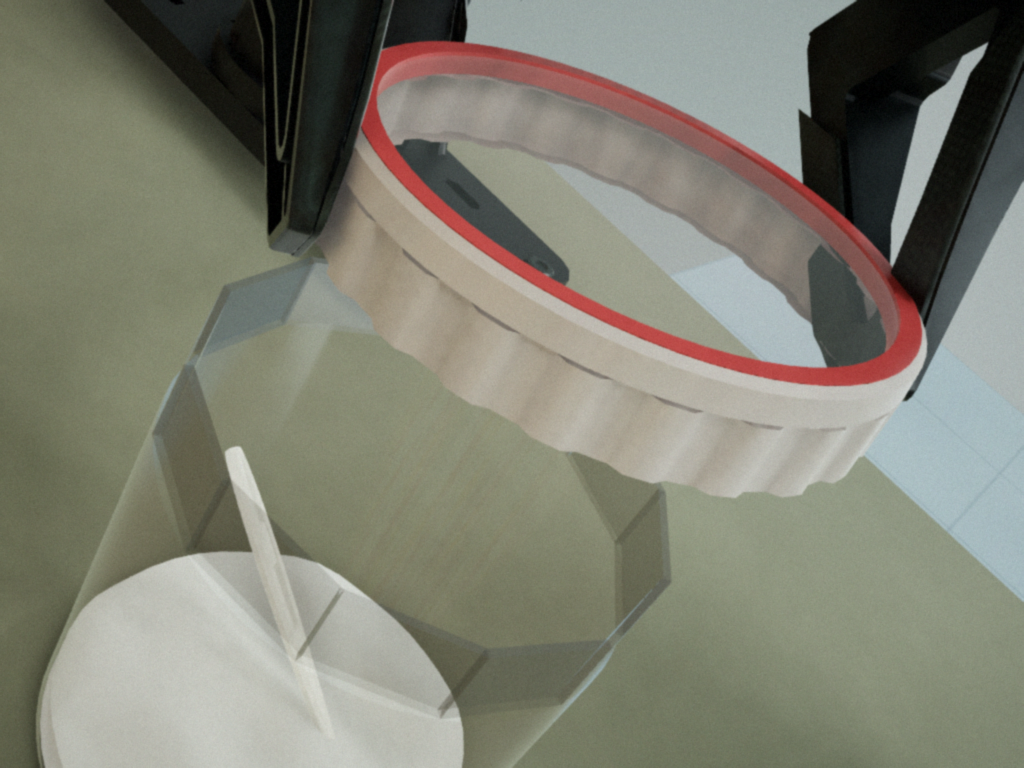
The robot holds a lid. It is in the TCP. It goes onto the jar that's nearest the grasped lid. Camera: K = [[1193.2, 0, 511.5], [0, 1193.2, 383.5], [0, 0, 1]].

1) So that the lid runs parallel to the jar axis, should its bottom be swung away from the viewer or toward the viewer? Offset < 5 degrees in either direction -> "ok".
ok
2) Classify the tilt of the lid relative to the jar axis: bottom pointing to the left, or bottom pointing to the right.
Right
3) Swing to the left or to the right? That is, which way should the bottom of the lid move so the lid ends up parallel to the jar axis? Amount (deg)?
7 degrees left
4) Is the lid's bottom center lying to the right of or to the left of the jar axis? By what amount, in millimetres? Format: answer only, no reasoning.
6.1 mm right
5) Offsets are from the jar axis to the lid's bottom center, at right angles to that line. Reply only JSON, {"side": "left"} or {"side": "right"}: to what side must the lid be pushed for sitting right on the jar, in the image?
{"side": "left"}
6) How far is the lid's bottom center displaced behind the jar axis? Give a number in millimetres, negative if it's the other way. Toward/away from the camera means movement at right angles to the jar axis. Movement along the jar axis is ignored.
10.2
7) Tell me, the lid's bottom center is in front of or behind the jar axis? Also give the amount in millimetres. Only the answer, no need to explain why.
10.2 mm behind
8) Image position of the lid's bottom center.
[597, 286]
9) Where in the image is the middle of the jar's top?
[448, 434]
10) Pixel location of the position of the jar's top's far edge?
[524, 326]
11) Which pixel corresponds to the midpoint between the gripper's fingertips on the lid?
[621, 314]
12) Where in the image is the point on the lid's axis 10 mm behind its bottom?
[627, 228]
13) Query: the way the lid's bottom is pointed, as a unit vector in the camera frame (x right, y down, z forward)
[-0.38, 0.77, 0.51]
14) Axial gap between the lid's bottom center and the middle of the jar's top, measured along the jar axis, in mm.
28.8 mm
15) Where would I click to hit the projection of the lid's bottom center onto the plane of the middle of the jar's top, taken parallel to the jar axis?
[502, 424]
